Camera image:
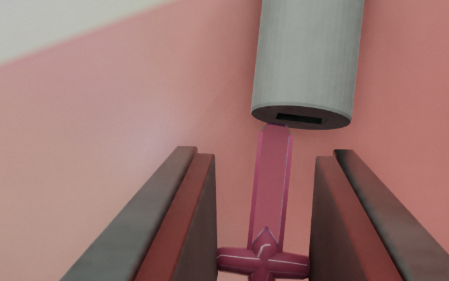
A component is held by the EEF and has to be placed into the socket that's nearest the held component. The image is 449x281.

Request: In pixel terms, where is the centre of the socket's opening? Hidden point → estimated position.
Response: (300, 118)
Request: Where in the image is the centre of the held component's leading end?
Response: (276, 124)
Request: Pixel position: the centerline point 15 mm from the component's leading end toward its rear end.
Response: (268, 205)
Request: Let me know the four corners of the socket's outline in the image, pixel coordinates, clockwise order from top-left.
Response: (278, 113), (326, 118), (321, 124), (275, 118)
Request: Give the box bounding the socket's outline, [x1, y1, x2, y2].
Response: [275, 113, 326, 124]
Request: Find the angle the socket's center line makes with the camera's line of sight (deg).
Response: 77
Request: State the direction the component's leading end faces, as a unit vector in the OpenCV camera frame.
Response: [0.10, -0.99, 0.04]
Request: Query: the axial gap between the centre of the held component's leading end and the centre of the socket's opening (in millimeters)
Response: 3
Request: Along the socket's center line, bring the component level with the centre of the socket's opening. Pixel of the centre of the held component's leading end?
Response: (278, 107)
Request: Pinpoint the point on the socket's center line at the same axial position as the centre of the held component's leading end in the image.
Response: (298, 134)
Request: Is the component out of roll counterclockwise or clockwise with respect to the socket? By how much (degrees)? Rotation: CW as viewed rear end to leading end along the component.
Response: 2 degrees counterclockwise
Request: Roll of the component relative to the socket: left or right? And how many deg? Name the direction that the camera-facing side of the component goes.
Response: 2 degrees left
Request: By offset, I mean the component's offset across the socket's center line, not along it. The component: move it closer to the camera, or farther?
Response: Farther
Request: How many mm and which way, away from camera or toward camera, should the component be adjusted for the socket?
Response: 8 mm away from the camera.
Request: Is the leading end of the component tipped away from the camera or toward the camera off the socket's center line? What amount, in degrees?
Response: 2 degrees away
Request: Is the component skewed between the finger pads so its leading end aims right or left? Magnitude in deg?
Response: 5 degrees right
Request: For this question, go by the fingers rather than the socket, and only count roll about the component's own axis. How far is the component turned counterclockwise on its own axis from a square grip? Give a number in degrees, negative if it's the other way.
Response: -1
